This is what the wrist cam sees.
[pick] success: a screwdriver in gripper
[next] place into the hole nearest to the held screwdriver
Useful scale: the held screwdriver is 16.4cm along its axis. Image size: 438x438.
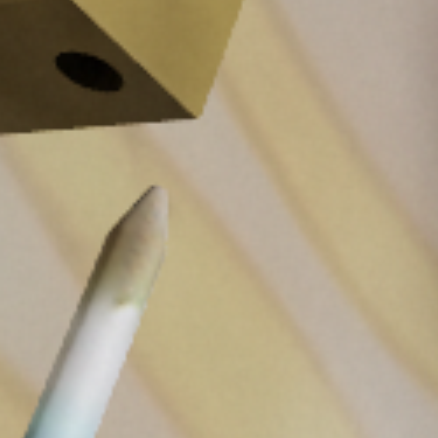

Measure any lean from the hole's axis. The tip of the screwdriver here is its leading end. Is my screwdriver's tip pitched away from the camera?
Yes.
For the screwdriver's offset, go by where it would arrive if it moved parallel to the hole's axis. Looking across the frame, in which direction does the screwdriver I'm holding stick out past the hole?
To the right.
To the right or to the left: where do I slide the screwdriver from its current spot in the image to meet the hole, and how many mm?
To the left, 10 mm
